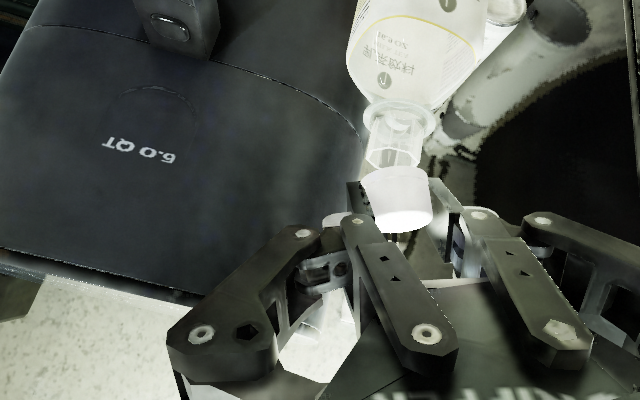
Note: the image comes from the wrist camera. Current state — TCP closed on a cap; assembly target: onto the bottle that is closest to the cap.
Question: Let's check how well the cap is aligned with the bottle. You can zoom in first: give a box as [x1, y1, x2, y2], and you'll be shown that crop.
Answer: [300, 140, 450, 290]
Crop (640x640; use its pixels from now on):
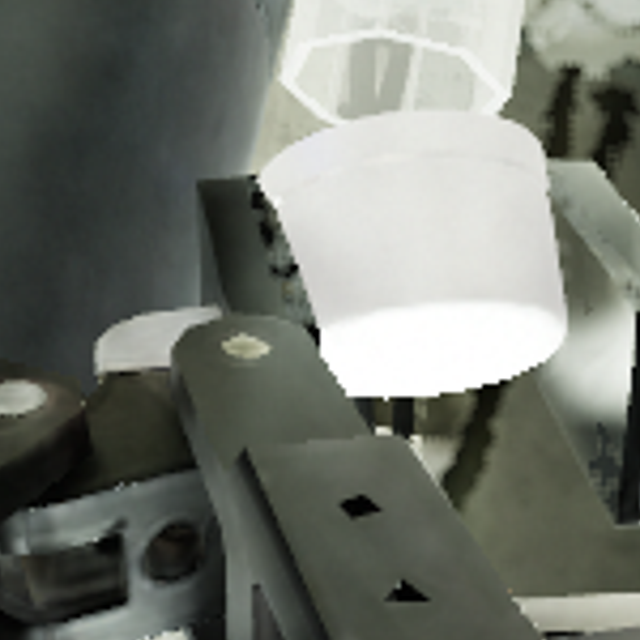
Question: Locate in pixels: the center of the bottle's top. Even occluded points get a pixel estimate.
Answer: (392, 88)
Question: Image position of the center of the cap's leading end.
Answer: (397, 175)
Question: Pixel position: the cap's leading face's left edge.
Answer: (255, 187)
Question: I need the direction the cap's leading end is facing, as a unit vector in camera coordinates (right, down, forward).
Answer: [-0.04, -0.92, 0.39]
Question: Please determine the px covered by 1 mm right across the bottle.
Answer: 9.8
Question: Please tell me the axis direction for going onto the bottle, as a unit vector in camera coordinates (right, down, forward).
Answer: [0.22, -0.92, 0.34]
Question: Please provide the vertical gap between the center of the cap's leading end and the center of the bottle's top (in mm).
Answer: 8.7 mm
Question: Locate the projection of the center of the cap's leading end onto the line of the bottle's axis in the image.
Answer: (379, 163)
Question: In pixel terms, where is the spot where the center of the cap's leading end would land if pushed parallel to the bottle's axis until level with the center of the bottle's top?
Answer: (409, 100)
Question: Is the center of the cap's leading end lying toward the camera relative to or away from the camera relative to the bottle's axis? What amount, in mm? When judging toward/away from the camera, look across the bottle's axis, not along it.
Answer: away, 2.1 mm
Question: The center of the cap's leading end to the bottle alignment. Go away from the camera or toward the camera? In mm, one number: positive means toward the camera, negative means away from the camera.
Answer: +2.1
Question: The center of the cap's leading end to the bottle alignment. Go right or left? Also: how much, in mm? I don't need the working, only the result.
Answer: left, 2.0 mm
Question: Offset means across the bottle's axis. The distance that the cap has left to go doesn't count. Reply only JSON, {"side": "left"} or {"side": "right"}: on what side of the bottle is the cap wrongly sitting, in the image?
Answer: {"side": "right"}
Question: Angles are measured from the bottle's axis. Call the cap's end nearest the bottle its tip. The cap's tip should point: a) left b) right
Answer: b
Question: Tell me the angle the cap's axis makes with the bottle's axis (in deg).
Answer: 15 deg
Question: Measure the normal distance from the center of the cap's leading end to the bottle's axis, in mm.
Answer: 2.9 mm
